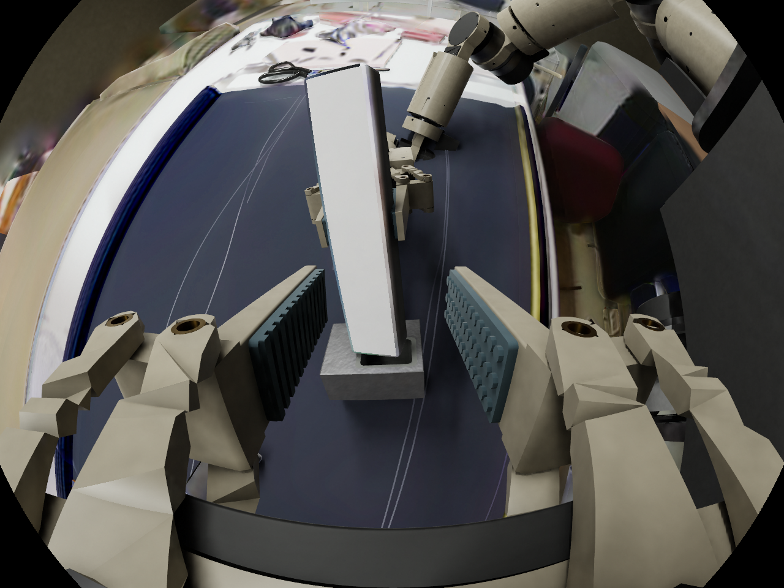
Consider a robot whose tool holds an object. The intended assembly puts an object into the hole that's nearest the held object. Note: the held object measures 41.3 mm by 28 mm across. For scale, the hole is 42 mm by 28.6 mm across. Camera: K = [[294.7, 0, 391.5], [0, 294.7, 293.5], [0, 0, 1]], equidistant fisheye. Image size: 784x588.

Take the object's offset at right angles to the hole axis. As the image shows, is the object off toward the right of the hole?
No
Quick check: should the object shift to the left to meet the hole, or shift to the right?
It should shift to the right.
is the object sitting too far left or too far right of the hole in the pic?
too far left
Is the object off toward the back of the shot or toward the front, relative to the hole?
Toward the back
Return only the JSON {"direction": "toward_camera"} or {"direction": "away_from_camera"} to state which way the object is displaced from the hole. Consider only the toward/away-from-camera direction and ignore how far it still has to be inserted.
{"direction": "away_from_camera"}
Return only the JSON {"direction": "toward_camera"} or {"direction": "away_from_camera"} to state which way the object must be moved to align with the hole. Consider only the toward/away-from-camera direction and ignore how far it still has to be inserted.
{"direction": "toward_camera"}
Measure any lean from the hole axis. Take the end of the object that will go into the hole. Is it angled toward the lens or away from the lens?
Toward the lens
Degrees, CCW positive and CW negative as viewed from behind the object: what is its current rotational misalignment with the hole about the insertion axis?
-13°
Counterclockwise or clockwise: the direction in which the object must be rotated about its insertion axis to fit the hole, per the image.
counterclockwise
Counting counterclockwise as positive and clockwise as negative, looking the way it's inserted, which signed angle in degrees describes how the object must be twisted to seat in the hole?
13°
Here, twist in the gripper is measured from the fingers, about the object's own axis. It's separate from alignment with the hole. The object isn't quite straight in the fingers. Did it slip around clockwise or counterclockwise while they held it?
It slipped around clockwise, 12 degrees.
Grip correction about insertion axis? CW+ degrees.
-12°
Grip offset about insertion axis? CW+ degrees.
+12°
